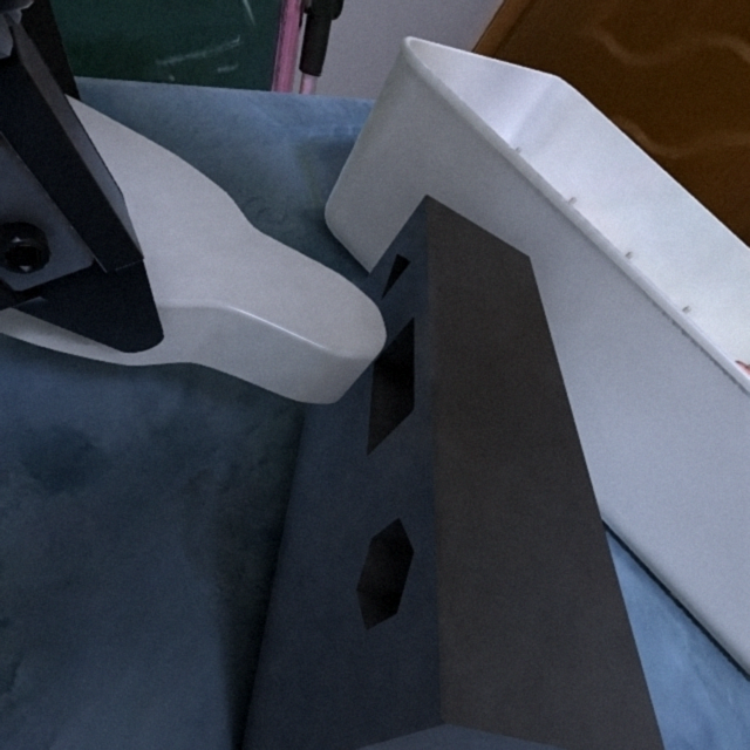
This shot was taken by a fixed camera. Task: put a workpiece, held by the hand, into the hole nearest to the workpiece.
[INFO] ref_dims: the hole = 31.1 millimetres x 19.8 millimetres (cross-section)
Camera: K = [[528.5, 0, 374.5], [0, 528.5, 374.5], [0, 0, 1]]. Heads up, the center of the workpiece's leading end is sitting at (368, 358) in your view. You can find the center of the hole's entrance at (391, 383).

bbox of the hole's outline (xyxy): [366, 315, 414, 456]
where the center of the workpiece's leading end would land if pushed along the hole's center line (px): (388, 367)
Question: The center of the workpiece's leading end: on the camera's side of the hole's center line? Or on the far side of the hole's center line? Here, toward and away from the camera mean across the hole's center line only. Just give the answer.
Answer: far side
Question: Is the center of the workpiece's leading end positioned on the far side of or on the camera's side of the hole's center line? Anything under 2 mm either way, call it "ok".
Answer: far side
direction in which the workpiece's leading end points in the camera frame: [0.85, 0.41, 0.34]
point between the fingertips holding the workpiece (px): (112, 237)
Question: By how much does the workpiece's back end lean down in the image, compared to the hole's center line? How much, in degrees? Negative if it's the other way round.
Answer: -1
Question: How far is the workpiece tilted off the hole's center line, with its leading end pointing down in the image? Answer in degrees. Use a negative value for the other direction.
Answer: 1
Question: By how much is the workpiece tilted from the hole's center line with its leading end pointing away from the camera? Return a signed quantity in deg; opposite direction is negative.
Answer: 0
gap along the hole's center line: 5.8 mm
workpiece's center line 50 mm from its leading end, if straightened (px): (168, 265)
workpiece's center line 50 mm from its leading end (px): (170, 261)
